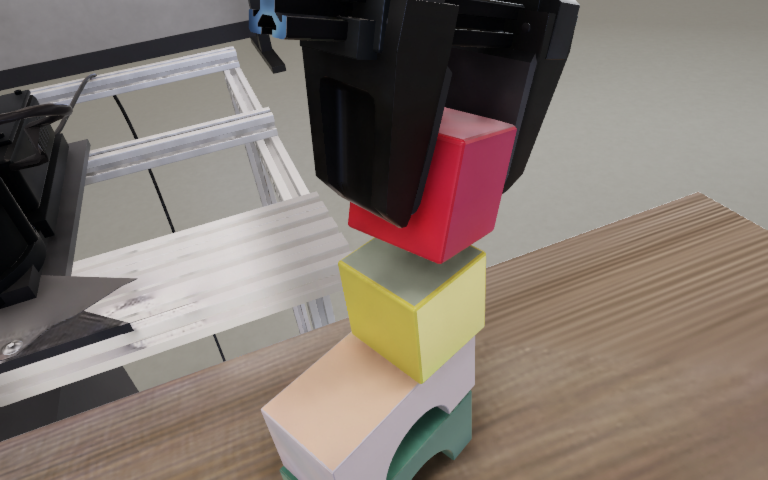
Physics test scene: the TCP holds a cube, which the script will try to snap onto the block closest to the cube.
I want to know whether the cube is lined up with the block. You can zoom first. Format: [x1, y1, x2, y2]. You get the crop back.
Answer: [290, 0, 620, 330]
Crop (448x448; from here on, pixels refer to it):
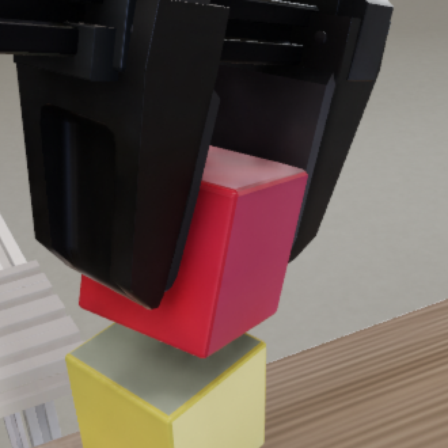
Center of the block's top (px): (164, 347)
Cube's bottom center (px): (180, 311)
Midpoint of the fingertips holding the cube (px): (183, 263)
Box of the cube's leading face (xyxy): [76, 272, 277, 362]
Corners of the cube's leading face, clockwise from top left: (76, 308), (162, 272), (277, 314), (204, 362)
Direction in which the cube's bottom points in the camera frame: [-0.12, 0.90, 0.42]
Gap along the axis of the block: 7 mm
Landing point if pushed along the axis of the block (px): (182, 338)
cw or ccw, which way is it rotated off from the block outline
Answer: ccw
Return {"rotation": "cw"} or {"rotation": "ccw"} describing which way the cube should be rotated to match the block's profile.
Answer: {"rotation": "cw"}
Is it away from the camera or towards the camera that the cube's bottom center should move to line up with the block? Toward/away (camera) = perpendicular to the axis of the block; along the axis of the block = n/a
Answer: Towards
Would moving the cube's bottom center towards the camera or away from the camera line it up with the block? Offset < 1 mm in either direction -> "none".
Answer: Towards
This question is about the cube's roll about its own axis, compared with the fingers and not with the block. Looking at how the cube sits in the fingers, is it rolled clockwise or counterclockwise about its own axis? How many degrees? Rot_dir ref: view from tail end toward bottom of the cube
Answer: Counterclockwise, 9°
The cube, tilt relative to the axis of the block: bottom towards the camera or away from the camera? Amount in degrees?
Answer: Towards, 13°
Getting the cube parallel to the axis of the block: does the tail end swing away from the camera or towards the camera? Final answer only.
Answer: Towards
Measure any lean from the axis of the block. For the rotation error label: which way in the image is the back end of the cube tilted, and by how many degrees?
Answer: Right, 13°
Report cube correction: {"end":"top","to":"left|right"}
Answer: {"end":"top","to":"left"}
